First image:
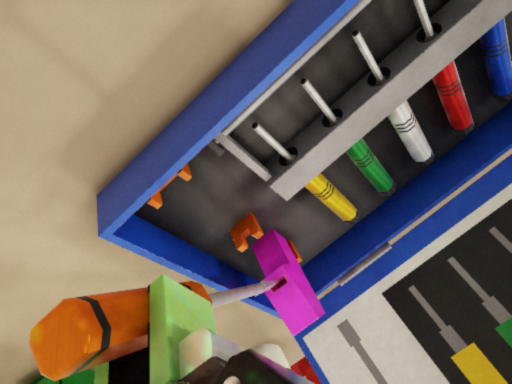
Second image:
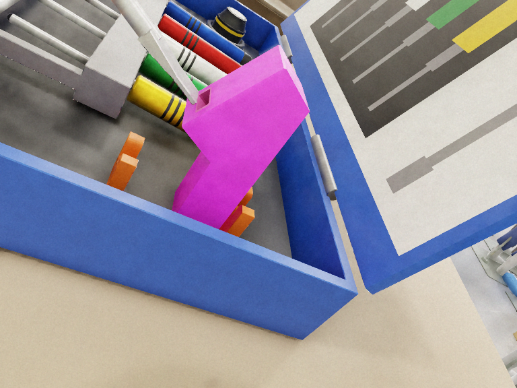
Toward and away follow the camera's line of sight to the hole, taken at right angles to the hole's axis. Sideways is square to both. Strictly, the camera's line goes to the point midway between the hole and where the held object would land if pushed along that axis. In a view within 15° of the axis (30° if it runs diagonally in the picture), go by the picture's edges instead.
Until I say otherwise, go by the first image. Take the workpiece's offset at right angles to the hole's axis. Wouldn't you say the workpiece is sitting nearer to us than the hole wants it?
No
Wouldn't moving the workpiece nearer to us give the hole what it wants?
Yes
